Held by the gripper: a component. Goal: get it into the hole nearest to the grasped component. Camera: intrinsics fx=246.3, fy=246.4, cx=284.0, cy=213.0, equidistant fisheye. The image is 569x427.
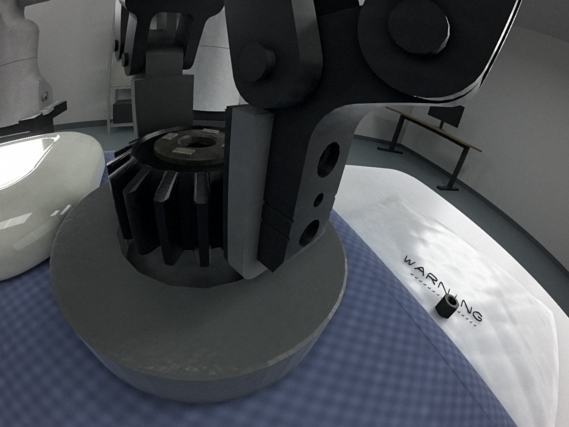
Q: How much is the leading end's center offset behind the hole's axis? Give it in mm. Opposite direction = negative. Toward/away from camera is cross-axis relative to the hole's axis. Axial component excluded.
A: 1
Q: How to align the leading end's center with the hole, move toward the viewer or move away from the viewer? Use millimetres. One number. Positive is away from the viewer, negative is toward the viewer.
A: -1
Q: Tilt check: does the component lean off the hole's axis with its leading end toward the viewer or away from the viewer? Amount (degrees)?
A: away, 1 degree
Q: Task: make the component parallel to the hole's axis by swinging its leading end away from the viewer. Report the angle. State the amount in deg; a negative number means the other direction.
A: -1
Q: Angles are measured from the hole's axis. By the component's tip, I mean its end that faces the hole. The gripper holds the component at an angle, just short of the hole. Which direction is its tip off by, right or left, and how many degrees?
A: Right, 2 degrees
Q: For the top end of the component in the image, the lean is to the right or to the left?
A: left
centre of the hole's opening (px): (197, 222)
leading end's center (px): (197, 208)
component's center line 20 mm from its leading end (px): (197, 149)
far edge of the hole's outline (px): (198, 184)
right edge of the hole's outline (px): (275, 223)
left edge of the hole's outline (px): (119, 221)
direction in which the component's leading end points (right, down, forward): [-0.17, 0.81, 0.55]
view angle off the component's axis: 56 degrees
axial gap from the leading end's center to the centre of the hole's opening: 5 mm
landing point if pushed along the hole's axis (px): (197, 221)
